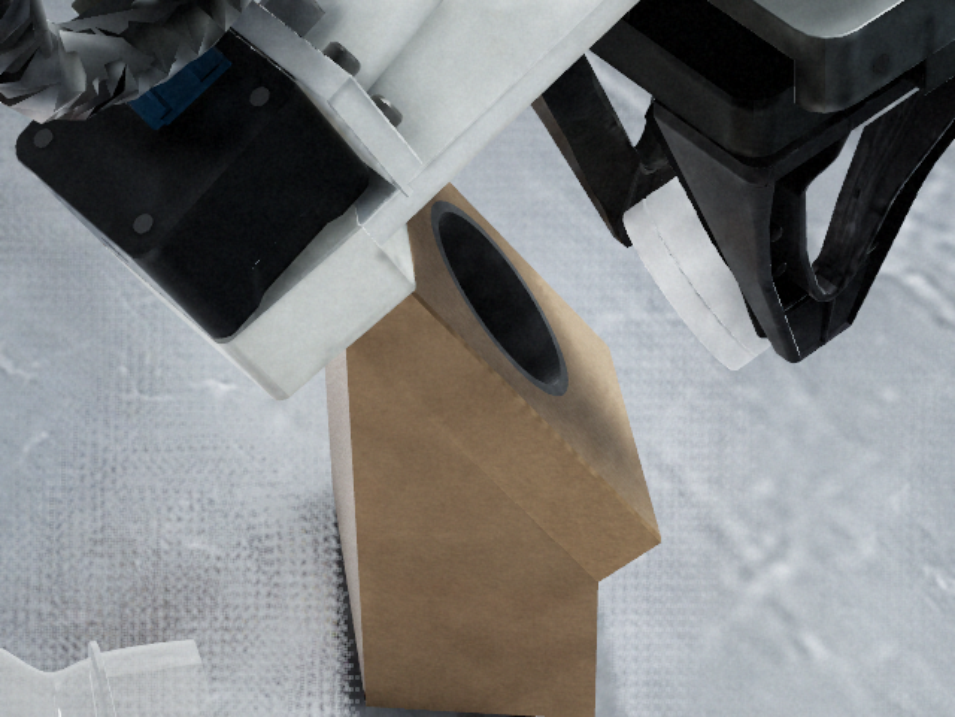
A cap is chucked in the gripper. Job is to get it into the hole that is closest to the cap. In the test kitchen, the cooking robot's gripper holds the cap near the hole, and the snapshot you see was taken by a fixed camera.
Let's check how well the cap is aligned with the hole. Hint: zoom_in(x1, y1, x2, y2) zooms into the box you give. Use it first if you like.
zoom_in(230, 127, 820, 717)
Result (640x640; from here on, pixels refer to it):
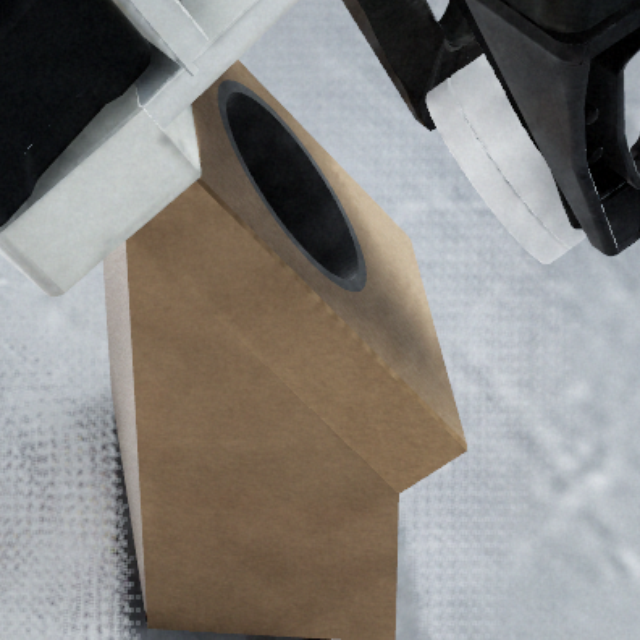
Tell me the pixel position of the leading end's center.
(487, 179)
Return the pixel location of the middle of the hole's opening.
(292, 185)
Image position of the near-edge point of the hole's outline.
(266, 200)
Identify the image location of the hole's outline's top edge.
(231, 92)
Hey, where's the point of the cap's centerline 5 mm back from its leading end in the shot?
(514, 159)
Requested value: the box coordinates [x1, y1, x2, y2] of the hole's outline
[226, 92, 358, 279]
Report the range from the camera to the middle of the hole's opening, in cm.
56.9 cm
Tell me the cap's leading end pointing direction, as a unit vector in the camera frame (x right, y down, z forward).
[-0.79, 0.57, 0.20]
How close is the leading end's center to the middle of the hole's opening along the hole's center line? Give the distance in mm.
27.5 mm
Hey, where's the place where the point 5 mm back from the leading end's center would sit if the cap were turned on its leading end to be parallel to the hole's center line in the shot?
(514, 161)
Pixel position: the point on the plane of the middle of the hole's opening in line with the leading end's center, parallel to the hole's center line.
(337, 277)
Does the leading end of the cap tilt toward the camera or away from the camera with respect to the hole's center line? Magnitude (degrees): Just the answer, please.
5 degrees toward
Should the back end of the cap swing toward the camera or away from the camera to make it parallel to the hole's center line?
Toward
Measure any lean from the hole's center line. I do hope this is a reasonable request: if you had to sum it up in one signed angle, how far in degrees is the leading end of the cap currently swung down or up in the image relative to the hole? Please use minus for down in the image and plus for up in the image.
-2°
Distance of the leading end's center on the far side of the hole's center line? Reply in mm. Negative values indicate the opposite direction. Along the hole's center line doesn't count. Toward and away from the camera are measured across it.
-7.5
